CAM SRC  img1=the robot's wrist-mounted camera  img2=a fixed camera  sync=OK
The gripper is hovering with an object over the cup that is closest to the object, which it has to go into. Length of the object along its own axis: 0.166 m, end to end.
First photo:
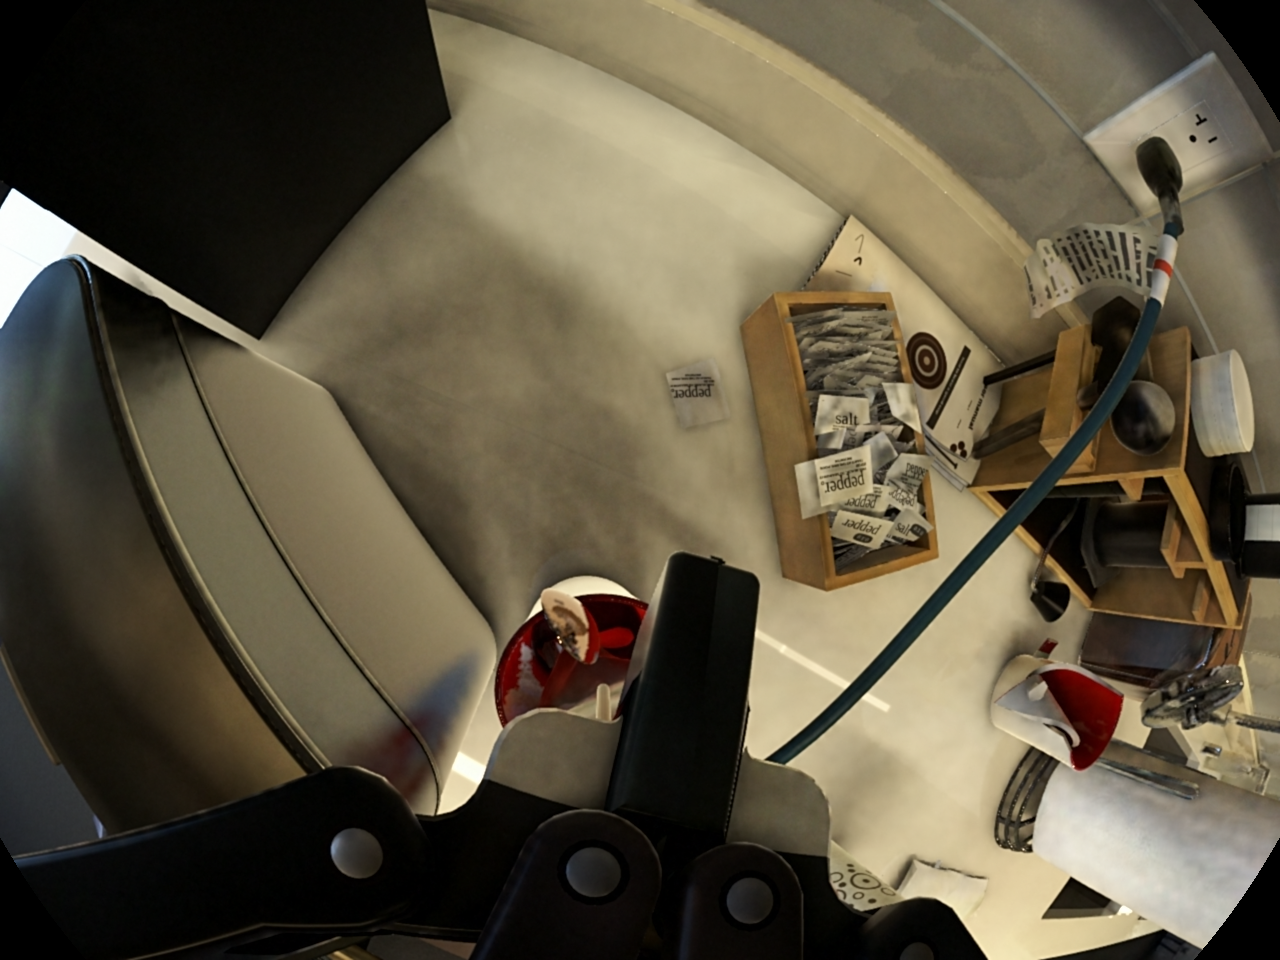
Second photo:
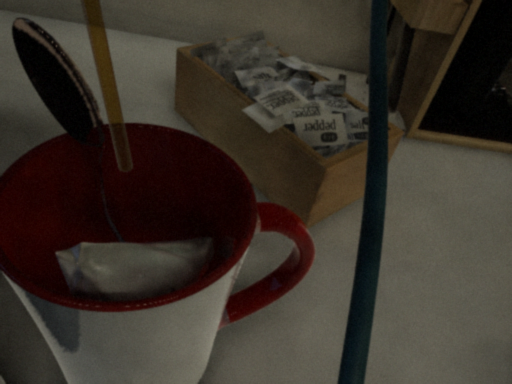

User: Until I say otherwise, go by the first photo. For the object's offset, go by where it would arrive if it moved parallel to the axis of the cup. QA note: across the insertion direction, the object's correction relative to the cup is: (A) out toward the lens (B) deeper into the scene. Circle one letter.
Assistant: B
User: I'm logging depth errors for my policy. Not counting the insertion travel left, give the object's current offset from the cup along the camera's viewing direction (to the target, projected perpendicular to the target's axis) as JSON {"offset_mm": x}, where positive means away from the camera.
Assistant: {"offset_mm": -6.2}
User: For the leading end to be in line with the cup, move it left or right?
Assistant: left
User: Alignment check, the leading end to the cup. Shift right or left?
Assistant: left
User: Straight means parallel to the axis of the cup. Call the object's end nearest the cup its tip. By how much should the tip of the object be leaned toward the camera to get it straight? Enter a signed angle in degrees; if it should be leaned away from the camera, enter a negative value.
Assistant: 9°
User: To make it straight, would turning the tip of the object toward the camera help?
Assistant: Yes
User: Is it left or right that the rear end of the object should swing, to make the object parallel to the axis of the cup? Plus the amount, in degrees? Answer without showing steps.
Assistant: right, 3°
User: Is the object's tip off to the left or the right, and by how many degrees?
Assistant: The right, 3°
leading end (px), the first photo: (603, 688)
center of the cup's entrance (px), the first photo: (601, 696)
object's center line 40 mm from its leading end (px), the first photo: (603, 713)
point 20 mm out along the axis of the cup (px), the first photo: (605, 715)
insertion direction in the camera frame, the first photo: [-0.15, 0.05, 0.99]
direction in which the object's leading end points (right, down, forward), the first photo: [-0.07, 0.20, 0.98]
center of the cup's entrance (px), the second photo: (132, 195)
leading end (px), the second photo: (126, 168)
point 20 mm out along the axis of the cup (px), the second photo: (129, 150)
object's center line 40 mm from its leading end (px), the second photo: (101, 55)
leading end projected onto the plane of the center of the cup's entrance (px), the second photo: (127, 183)
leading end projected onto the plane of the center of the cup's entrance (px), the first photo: (602, 683)
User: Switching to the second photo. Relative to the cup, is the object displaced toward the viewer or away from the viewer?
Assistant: Away from the viewer
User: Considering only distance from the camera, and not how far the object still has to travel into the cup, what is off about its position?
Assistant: It is too far from the camera
